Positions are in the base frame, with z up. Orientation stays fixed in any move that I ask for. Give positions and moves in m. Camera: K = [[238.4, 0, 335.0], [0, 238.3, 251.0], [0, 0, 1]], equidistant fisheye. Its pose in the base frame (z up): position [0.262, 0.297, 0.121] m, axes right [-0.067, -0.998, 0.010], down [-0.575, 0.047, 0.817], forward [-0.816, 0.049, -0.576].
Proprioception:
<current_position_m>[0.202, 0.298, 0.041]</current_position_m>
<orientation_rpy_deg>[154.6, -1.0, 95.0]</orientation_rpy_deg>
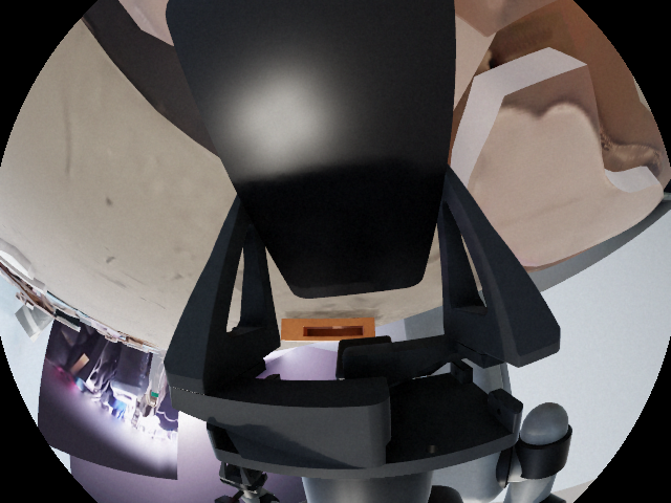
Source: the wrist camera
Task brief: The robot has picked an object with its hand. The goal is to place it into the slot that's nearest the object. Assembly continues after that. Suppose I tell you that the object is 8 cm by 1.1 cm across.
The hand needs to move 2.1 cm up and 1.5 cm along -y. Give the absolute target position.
[0.202, 0.283, 0.062]
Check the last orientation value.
[154.6, -1.0, 95.0]
